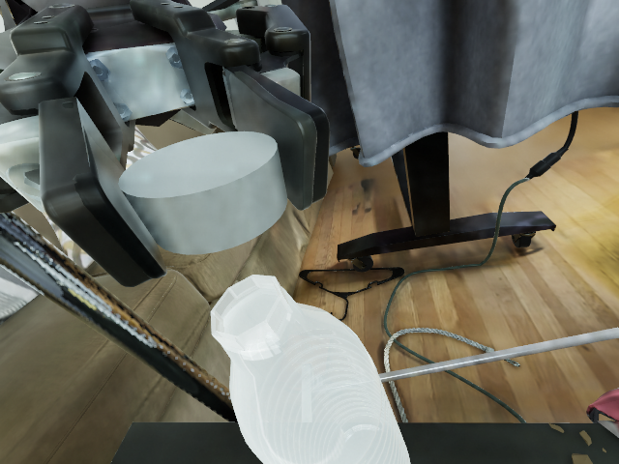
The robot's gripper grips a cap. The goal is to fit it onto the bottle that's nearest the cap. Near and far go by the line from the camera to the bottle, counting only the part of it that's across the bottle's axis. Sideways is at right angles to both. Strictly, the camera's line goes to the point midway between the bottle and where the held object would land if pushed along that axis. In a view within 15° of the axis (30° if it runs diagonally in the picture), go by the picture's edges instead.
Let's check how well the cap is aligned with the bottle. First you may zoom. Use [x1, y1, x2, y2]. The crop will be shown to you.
[50, 124, 390, 464]
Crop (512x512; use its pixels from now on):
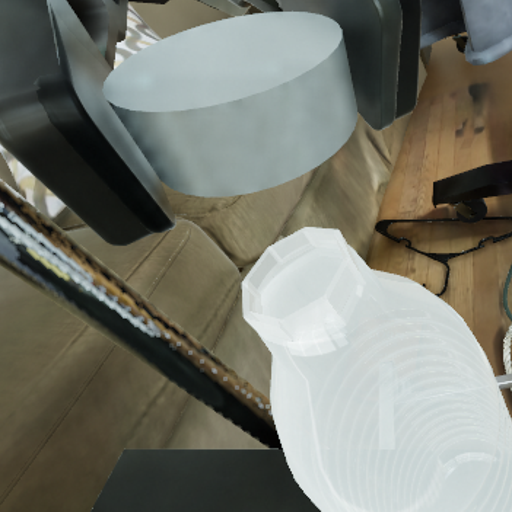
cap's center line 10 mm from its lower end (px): (235, 64)
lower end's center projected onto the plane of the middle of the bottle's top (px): (345, 262)
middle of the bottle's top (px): (294, 270)
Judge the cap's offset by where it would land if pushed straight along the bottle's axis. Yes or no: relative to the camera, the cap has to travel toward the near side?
No
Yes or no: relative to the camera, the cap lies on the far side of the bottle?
No
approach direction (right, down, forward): [0.33, 0.77, 0.55]
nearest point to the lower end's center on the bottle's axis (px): (197, 144)
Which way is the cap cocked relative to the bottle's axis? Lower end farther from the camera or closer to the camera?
farther
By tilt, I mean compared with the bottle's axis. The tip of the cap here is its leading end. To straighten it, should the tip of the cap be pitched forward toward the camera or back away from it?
The tip should be pitched forward toward the camera.
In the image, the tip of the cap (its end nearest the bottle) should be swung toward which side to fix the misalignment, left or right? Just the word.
right
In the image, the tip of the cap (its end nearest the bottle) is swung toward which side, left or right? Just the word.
left
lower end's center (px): (259, 127)
